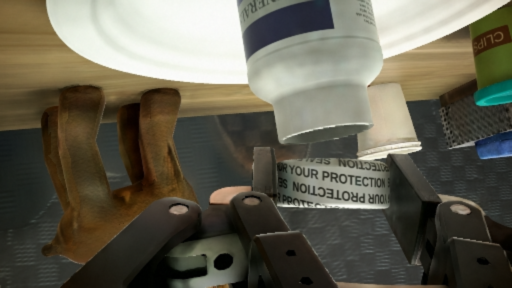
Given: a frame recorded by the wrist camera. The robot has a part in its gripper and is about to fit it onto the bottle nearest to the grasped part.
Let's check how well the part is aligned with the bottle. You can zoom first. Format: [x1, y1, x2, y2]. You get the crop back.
[260, 80, 450, 270]
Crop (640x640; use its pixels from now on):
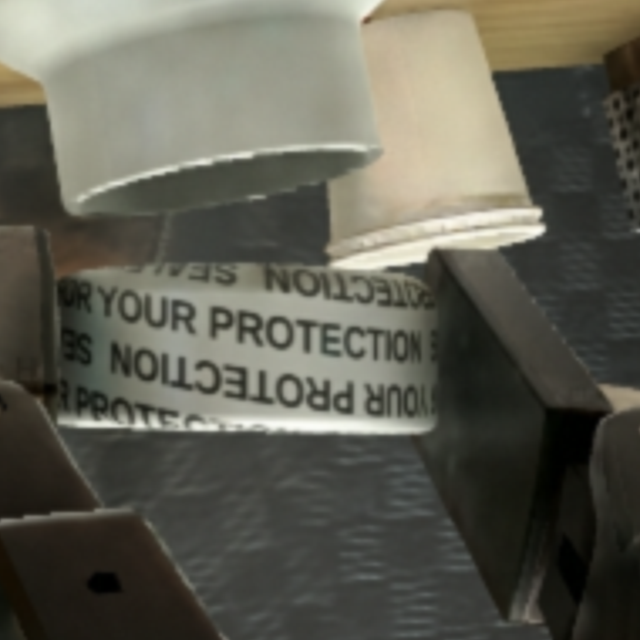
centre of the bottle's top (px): (222, 184)
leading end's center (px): (237, 279)
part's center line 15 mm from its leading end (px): (236, 426)
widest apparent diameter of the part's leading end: 382 px
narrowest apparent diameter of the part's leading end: 31 px
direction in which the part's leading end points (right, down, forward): [0.02, -0.99, 0.12]
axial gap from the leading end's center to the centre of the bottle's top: 9.1 mm
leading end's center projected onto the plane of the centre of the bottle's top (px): (221, 193)
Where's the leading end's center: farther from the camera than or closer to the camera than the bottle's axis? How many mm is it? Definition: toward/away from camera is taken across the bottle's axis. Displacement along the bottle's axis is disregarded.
Unclear from this view: probably between 2.0 mm farther and 13.0 mm farther. A closer look or another angle would help.
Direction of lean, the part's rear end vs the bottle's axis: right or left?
left
